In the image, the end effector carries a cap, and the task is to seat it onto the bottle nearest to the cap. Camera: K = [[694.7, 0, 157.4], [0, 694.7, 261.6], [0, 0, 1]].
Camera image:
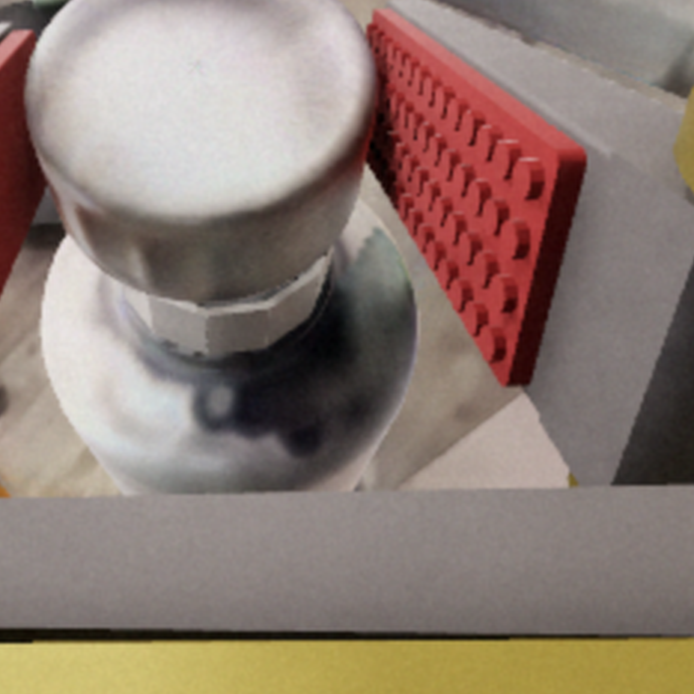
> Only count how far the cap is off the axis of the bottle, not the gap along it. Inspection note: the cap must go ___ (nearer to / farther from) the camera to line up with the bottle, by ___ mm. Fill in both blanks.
Farther from, 3.7 mm

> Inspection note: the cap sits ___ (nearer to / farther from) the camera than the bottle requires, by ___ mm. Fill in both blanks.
Nearer to, 3.7 mm

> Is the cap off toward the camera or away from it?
toward

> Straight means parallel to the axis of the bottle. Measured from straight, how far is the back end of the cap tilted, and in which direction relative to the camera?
4.7°, toward the camera

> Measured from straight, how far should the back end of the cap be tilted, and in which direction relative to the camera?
4.7°, away from the camera

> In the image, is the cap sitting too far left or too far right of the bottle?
Left
